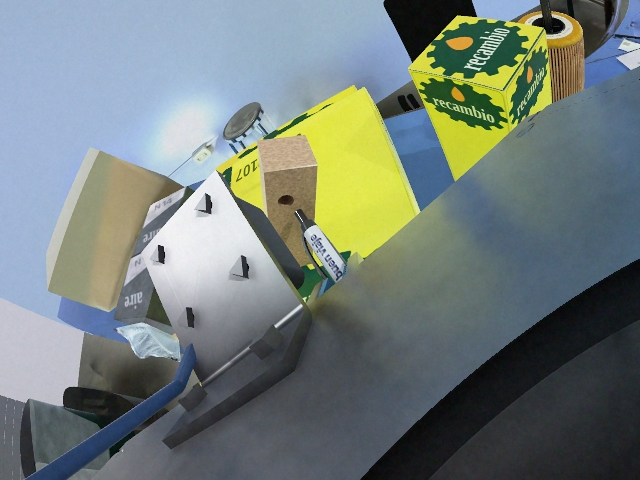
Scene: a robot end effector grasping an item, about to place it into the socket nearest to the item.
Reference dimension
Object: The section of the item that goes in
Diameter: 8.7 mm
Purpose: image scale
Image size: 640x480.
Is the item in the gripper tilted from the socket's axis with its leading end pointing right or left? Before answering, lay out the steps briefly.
Leading end at [298, 212]
30 mm back along its center line: [326, 251]
If it were straight, that would be at [310, 253]
The difference has a component of 15.6 px right
At about 1.95 px/mm, that's 15.6 / 1.95 = 8.0 mm
Its back end leans asin(8.0 / 30) = 15° that way, so its leading end points left
Answer: left
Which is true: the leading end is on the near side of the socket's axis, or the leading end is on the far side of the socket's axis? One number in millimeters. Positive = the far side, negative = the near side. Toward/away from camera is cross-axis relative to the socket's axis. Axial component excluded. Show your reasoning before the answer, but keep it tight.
Leading end at [298, 212], socket at [285, 201]
Gap along the axis ≈ 5.5 mm
Pushed straight in, it lands at [296, 205]
Its miss has a component of 7.0 px to the far side
Scale that way ≈ 1.25 px/mm
Offset = 7.0 / 1.25 = 5.6 mm
Answer: 5.6
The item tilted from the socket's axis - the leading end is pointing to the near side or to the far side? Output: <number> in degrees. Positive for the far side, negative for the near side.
-9
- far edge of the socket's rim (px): [287, 207]
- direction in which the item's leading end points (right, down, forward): [-0.52, -0.73, 0.46]
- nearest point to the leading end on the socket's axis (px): [287, 207]
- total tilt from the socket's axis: 18°
